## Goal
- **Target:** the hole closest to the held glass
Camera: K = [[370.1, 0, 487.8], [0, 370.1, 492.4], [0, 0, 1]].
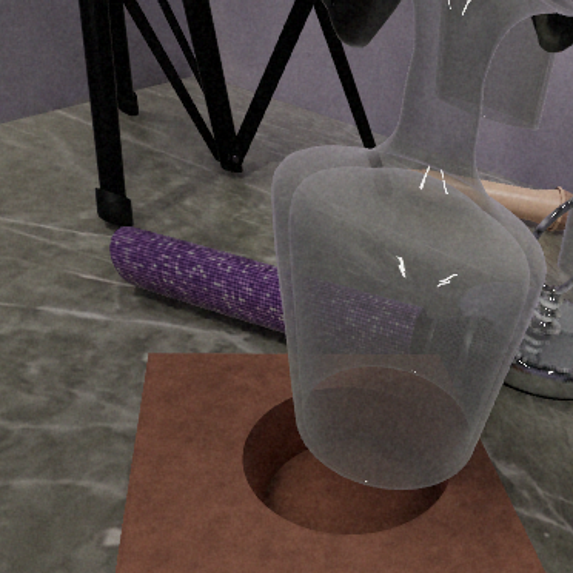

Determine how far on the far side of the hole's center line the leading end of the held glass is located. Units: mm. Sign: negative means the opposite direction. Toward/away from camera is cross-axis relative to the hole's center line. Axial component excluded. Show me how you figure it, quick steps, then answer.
Bottom at [392, 420], hole at [356, 450]
Gap along the axis ≈ 3.6 mm
Pushed straight in, it lands at [392, 427]
Its miss has a component of 25.6 px further from the camera
Scale that way ≈ 1.87 px/mm
Offset = 25.6 / 1.87 = 13.7 mm
Final answer: +13.7
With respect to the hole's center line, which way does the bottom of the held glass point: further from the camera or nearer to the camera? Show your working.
If it were straight, the held glass would be seen about 47° from end-on
It's seen about 46° from end-on
Its rear end leans 47 - 46 = 1° nearer to the camera, so its bottom points further from the camera
Final answer: Further
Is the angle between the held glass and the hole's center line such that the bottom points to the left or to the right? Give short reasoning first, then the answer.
Bottom at [392, 420]
50 mm back along its center line: [412, 296]
If it were straight, that would be at [402, 291]
The difference has a component of 9.9 px to the right
At about 3.58 px/mm, that's 9.9 / 3.58 = 2.8 mm
Its rear end leans asin(2.8 / 50) = 3° that way, so its bottom points to the left
Final answer: Left
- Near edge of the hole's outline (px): [350, 534]
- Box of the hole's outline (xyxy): [242, 387, 452, 534]
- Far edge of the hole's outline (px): [360, 387]
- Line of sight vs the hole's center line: 43 degrees
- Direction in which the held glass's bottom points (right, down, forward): [-0.31, 0.57, 0.76]
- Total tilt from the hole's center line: 4 degrees
